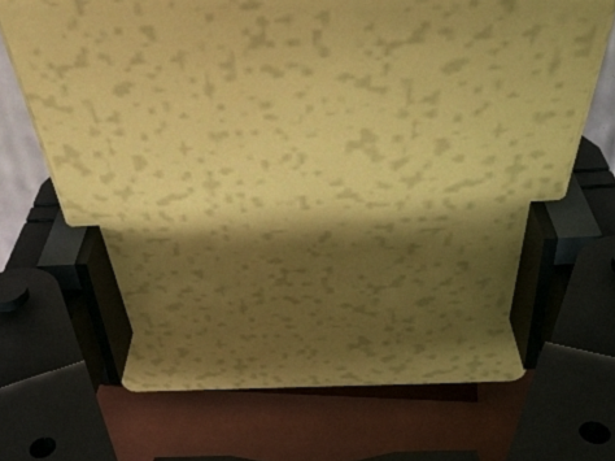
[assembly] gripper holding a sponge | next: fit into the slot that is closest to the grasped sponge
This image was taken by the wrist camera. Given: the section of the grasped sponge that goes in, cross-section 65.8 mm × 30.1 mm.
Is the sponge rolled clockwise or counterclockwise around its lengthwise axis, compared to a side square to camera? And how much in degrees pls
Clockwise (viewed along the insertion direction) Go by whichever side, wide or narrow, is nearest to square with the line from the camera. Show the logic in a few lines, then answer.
Across its leading end, its midline runs from [135, 328] to [507, 315]
Square to the camera, that would run from [134, 333] to [506, 309]
So it's rolled about 2° clockwise
=> 2 deg clockwise

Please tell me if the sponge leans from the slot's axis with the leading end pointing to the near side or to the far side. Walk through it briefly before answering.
Leading end at [316, 321]
50 mm back along its center line: [299, 69]
If it were straight, that would be at [294, 47]
The difference has a component of 19.5 px to the near side
At about 3.1 px/mm, that's 19.5 / 3.1 = 6.3 mm
Its rear end leans asin(6.3 / 50) = 7° that way, so its leading end points to the far side
=> Far side

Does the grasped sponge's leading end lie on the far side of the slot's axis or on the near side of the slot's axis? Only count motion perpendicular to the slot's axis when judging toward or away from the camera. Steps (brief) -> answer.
Leading end at [316, 321], slot at [294, 332]
Gap along the axis ≈ 4.8 mm
Pushed straight in, it lands at [317, 342]
Its miss has a component of 11.5 px to the near side
Scale that way ≈ 3.71 px/mm
Offset = 11.5 / 3.71 = 3.1 mm
=> Near side

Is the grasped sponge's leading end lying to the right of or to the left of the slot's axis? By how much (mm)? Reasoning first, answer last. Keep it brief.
Leading end at [316, 321], slot at [294, 332]
Gap along the axis ≈ 4.8 mm
Pushed straight in, it lands at [317, 342]
Its miss has a component of 22.1 px right
Scale that way ≈ 5.57 px/mm
Offset = 22.1 / 5.57 = 4.0 mm
=> 4.0 mm right

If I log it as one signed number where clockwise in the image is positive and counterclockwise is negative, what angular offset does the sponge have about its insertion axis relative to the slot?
-6°

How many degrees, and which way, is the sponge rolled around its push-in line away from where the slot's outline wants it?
6° counterclockwise.

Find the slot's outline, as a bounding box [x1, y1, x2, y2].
[97, 277, 489, 403]

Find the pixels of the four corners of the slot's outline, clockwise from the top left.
[141, 277], [481, 282], [489, 403], [97, 385]

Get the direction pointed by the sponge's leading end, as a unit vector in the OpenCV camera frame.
[0.12, 0.67, 0.73]

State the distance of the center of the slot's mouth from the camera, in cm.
15.4 cm
